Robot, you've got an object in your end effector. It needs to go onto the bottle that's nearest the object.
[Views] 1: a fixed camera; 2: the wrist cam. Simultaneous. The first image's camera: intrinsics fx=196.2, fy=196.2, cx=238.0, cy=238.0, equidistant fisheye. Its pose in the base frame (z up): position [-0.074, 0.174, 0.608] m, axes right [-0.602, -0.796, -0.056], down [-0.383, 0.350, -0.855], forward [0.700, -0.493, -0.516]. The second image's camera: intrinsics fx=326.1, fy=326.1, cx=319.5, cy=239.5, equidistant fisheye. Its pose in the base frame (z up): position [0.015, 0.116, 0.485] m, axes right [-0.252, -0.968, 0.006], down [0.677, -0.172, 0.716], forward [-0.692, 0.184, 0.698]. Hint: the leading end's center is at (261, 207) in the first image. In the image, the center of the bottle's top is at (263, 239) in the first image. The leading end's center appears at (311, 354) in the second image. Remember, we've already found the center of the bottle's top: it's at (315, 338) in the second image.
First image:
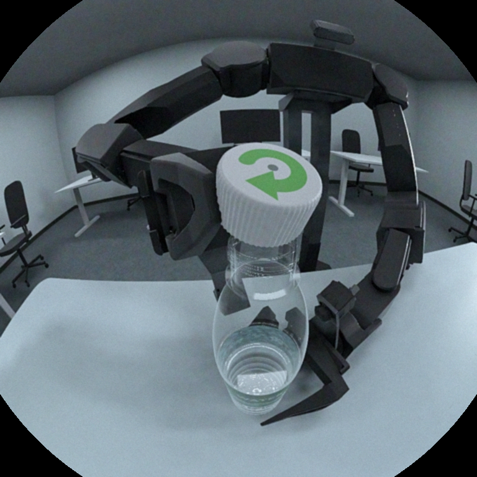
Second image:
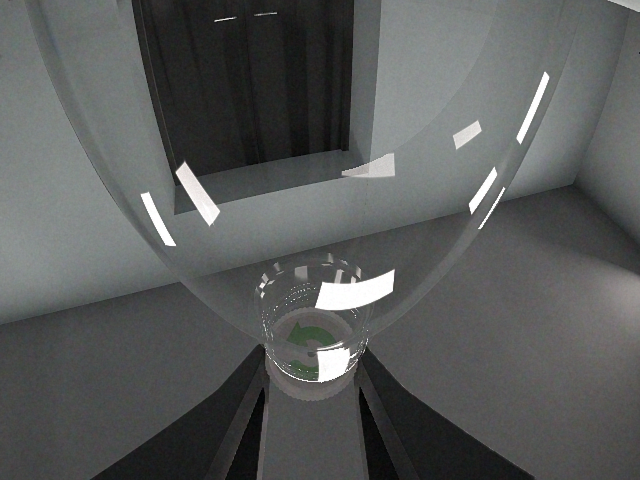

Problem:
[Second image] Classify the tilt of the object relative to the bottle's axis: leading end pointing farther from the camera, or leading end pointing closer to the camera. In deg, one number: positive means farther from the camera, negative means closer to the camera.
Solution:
-27
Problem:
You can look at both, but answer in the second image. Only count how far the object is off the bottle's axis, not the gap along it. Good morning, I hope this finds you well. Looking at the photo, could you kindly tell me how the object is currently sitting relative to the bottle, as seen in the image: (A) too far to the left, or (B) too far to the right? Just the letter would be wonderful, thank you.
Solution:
A
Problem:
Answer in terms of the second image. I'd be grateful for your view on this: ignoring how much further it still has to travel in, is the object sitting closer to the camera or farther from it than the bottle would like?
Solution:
farther
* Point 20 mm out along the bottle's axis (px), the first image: (263, 188)
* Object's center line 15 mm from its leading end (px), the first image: (271, 173)
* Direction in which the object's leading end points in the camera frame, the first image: [-0.10, 0.54, 0.83]
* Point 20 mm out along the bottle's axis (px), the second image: (316, 365)
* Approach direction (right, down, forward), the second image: [-0.01, -0.72, -0.70]
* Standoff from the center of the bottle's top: 13.9 mm
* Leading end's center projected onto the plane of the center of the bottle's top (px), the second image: (309, 333)
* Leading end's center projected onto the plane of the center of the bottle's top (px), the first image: (261, 242)
